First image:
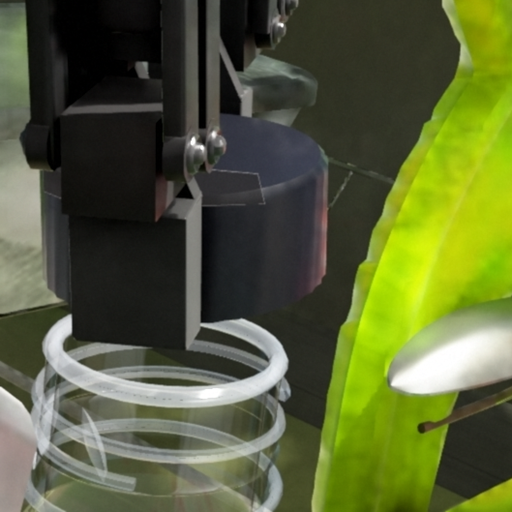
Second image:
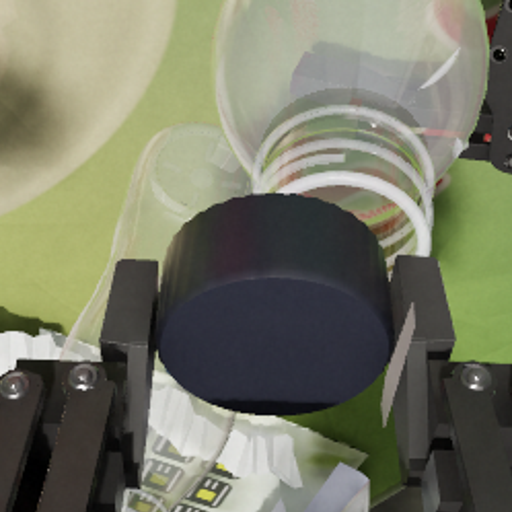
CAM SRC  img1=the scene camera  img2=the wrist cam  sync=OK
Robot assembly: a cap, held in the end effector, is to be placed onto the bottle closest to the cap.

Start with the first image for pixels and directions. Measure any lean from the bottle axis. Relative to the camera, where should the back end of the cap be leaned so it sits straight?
Away from the camera

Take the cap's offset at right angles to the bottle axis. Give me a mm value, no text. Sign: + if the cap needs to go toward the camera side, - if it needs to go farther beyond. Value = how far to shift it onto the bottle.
11.2

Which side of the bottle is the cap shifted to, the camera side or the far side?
The far side, 11.2 mm.

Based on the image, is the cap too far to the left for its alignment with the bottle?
No

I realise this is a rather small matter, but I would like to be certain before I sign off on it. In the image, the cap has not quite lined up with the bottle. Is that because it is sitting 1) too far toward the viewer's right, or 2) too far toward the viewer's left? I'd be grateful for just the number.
1

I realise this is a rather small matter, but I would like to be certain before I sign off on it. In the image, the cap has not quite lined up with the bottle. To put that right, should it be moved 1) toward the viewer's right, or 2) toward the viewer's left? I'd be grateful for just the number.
2

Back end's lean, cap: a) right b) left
b

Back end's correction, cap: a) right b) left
a
